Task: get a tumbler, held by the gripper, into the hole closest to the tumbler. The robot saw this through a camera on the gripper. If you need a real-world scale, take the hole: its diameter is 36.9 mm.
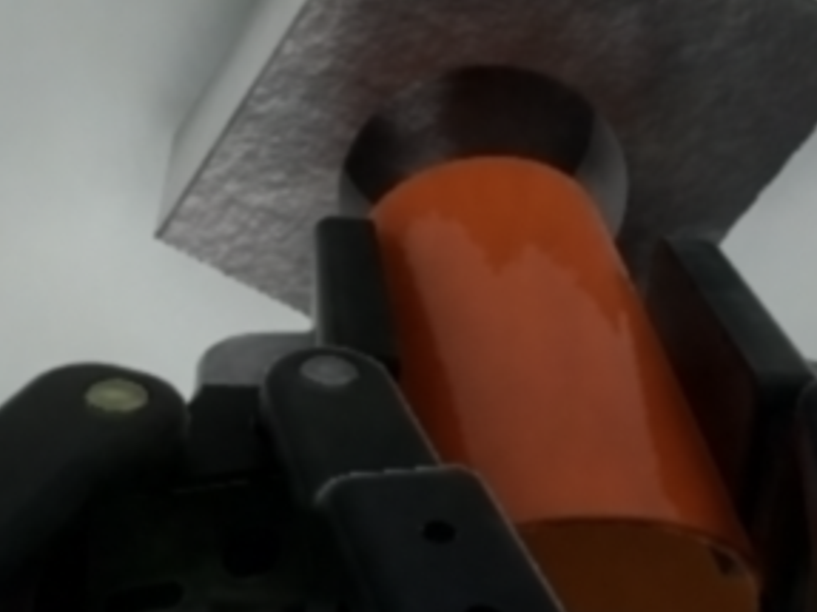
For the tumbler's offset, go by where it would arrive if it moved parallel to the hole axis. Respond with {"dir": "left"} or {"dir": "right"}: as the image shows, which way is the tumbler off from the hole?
{"dir": "left"}
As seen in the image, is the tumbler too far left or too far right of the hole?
Too far left
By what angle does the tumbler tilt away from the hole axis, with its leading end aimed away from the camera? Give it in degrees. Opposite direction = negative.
-17
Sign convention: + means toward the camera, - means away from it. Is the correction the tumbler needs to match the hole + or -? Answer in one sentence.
The correction is +.
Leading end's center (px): [477, 242]
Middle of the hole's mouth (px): [482, 198]
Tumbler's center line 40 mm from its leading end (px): [534, 522]
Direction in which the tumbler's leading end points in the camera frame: [-0.05, -0.66, 0.75]
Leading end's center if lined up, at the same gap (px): [488, 223]
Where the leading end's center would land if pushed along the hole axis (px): [471, 216]
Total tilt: 17°
